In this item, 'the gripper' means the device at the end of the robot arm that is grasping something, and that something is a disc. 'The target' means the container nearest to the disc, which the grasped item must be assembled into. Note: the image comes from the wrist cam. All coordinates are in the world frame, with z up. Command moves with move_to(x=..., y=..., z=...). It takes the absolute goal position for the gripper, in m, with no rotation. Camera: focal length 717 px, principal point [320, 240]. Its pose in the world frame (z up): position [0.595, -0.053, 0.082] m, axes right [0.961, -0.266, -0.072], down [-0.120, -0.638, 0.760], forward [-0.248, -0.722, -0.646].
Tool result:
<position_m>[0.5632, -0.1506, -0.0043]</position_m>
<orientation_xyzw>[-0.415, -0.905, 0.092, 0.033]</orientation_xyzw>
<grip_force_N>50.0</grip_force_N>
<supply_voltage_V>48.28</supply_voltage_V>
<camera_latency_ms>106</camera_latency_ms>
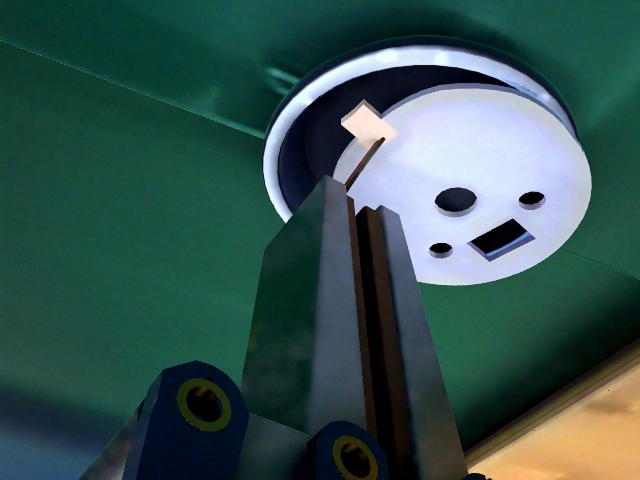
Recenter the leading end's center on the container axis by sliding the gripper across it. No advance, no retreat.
move_to(x=0.5570, y=-0.1492, z=-0.0043)
